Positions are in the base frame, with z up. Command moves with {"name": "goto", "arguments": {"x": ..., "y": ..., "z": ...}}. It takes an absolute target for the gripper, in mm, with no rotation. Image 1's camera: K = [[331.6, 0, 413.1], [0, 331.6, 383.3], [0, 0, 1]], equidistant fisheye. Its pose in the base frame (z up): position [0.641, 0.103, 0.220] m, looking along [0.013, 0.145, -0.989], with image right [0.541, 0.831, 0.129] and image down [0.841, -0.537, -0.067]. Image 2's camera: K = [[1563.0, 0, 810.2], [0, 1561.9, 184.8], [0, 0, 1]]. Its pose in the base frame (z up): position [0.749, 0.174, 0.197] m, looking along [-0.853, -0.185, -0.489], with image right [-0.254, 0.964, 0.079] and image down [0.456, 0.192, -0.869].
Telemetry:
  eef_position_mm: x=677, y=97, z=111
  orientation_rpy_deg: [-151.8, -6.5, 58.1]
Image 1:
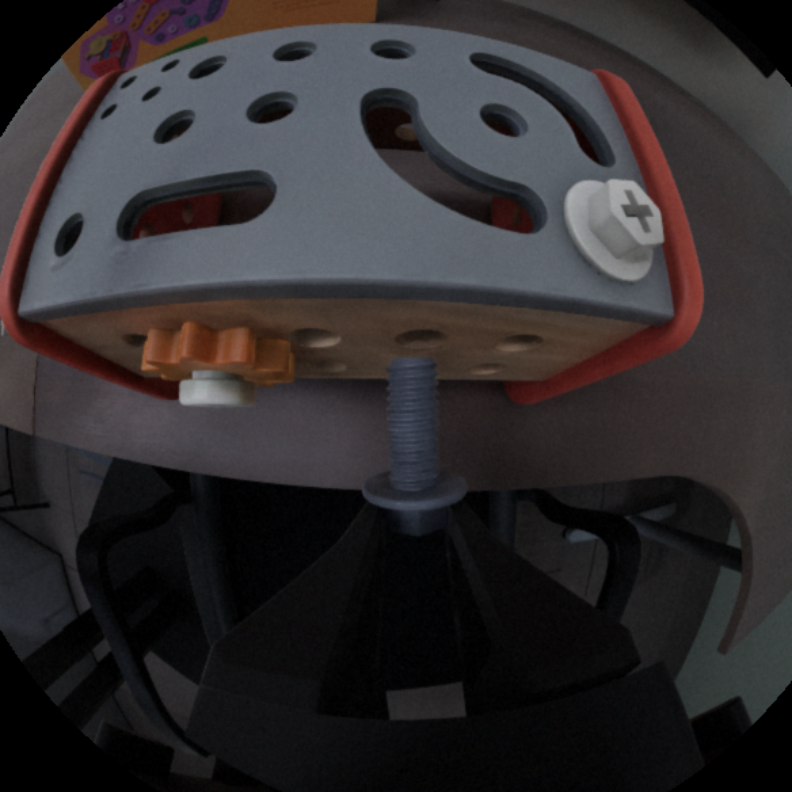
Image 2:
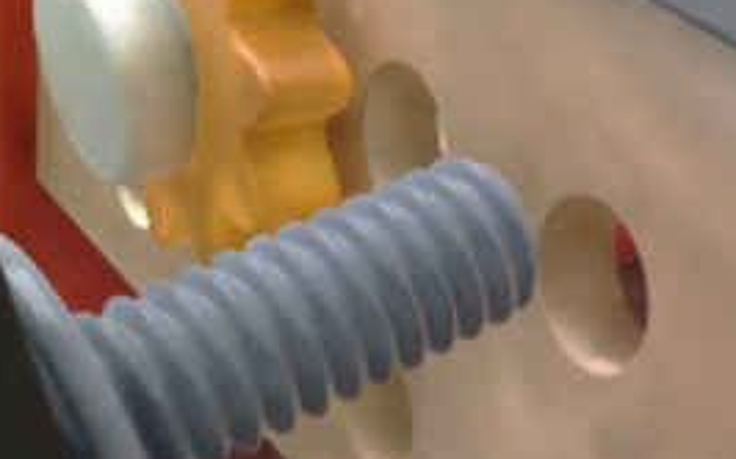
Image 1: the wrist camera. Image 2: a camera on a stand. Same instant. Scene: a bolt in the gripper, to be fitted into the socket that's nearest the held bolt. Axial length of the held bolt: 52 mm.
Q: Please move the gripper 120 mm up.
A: {"name": "goto", "arguments": {"x": 677, "y": 97, "z": 231}}

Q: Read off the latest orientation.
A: [-151.8, -6.5, 58.1]
